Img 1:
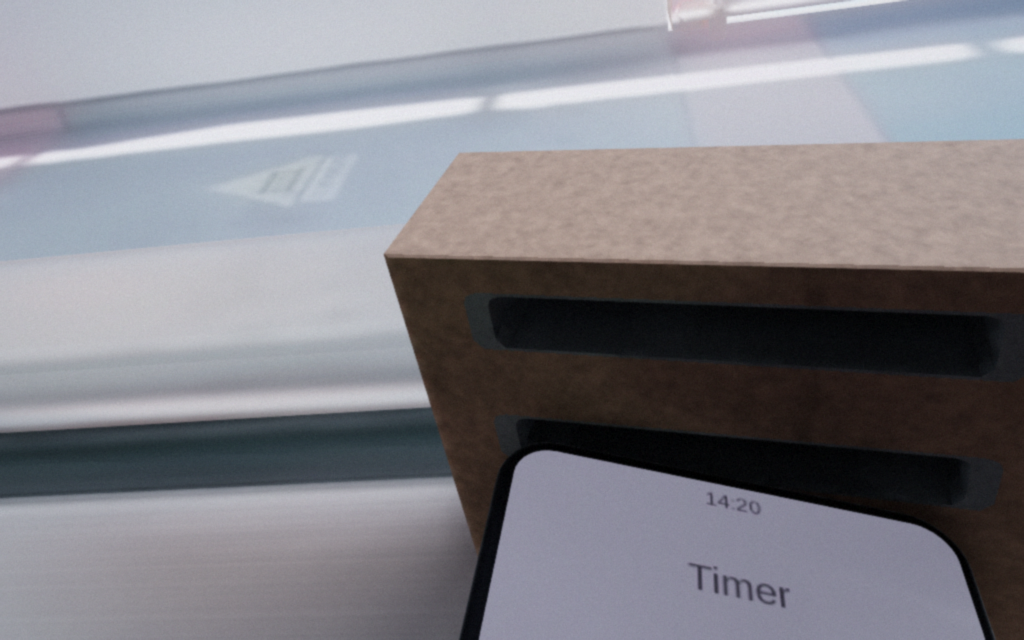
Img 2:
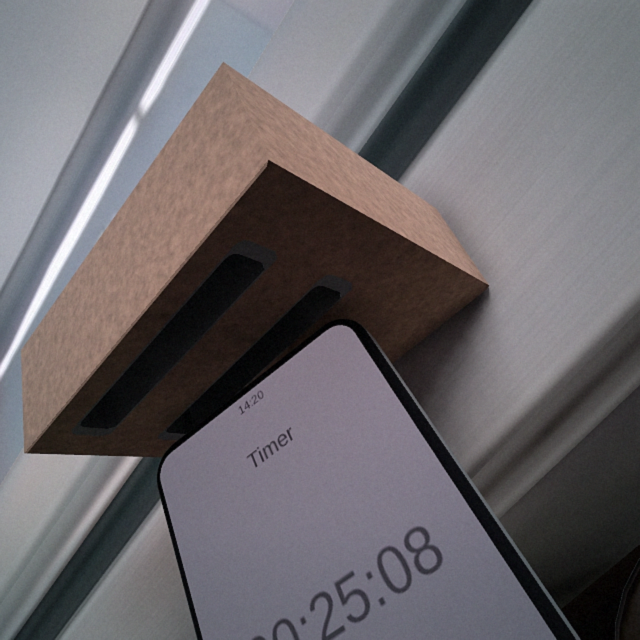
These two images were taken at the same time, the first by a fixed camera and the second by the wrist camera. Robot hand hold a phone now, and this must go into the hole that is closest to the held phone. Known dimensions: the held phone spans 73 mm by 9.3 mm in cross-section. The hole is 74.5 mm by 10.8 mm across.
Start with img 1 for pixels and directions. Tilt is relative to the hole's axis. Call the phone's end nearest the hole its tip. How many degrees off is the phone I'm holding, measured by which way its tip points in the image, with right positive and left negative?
-8.0°
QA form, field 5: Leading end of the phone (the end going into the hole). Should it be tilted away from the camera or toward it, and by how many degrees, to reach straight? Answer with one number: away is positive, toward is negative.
-1.5°
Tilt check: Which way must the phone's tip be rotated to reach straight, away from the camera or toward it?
The tip must be rotated 1.5° toward the camera.
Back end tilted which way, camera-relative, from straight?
Toward the camera.
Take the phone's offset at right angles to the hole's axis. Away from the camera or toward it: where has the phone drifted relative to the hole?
Toward it
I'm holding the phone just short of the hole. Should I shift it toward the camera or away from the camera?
I should shift it away from the camera.
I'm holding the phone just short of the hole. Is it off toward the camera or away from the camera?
It's off toward the camera.
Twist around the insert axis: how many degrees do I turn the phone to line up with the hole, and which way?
16.6°, counterclockwise
